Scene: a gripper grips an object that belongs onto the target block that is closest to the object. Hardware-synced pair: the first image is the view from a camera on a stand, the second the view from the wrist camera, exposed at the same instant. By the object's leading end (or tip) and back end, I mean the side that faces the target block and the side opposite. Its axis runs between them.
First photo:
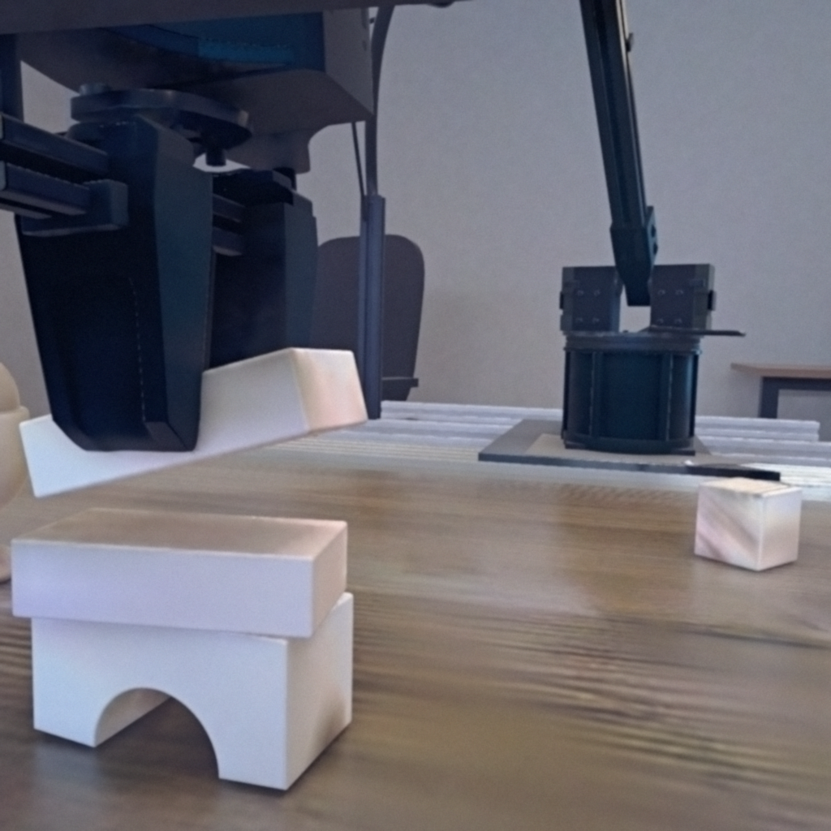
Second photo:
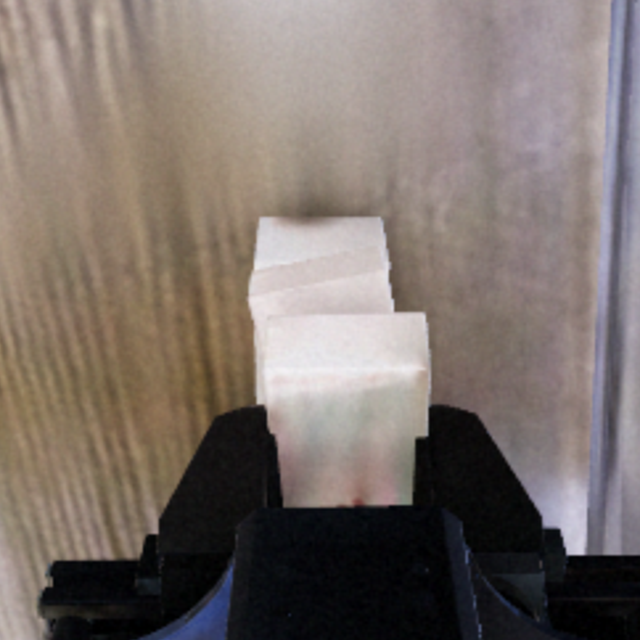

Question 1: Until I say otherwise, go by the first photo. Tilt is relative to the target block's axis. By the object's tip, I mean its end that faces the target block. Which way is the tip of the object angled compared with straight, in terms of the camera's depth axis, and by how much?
Toward the camera, 10°
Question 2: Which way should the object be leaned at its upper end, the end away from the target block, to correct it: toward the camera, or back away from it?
Toward the camera
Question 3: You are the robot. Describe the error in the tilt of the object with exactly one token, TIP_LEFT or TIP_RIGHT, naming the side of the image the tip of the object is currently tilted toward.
TIP_RIGHT
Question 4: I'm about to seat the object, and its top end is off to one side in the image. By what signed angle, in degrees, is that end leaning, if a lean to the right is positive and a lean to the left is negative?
-12°
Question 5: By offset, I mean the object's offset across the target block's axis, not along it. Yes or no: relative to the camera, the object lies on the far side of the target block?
No
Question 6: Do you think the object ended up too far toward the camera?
Yes
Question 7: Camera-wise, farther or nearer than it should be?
Nearer
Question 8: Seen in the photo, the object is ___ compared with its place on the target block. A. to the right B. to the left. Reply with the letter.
A
